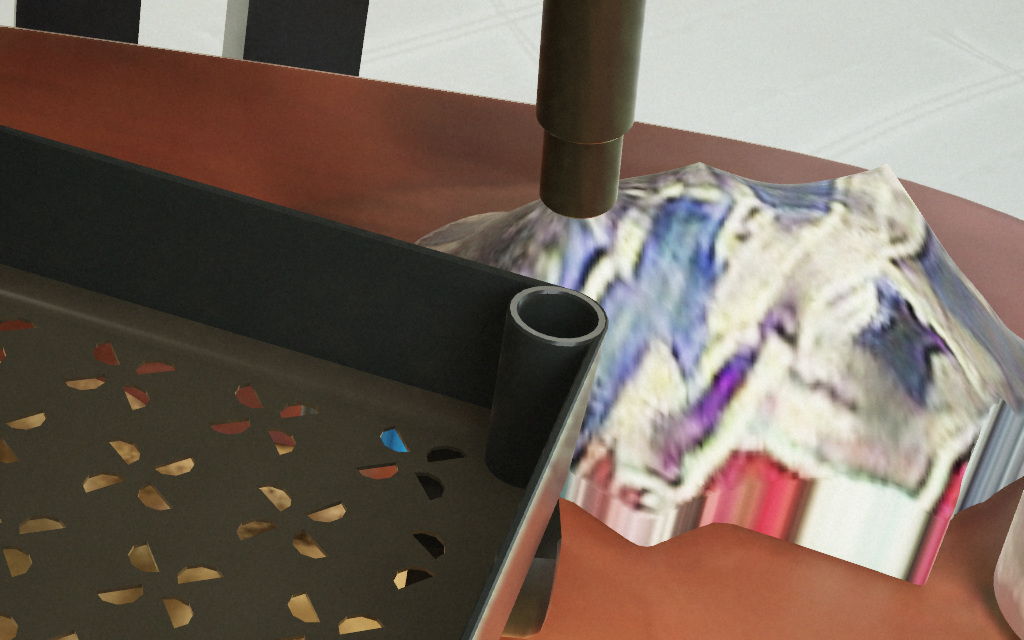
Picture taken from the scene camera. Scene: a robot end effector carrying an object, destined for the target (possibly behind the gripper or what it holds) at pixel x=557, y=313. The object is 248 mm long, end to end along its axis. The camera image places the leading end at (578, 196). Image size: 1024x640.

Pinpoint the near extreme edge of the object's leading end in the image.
(573, 220)

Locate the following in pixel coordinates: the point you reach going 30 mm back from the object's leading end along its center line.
(590, 52)

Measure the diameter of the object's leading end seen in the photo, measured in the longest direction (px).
78 px

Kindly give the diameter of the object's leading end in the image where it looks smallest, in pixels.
47 px

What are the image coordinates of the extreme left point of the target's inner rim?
(518, 305)

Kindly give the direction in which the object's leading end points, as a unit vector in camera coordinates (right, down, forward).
[-0.05, 0.76, 0.65]

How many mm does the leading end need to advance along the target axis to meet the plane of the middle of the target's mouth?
21 mm

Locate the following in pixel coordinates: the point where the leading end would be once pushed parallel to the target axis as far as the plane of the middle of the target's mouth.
(557, 295)

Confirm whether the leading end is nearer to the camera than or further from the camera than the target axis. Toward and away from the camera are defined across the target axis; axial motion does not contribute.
Further

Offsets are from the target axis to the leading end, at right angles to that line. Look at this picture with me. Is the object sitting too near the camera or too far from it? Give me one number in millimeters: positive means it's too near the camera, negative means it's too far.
-6 mm

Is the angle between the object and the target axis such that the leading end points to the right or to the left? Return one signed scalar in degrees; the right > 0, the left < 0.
6

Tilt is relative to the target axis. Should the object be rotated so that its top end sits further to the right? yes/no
yes

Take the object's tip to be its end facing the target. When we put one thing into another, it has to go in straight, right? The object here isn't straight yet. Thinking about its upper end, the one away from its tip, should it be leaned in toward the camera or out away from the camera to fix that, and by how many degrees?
Out away from the camera, 6 degrees.

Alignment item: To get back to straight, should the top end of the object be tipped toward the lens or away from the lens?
The top end should be tipped 6° away from the lens.

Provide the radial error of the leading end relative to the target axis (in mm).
6 mm

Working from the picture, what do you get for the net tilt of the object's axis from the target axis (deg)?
8 degrees
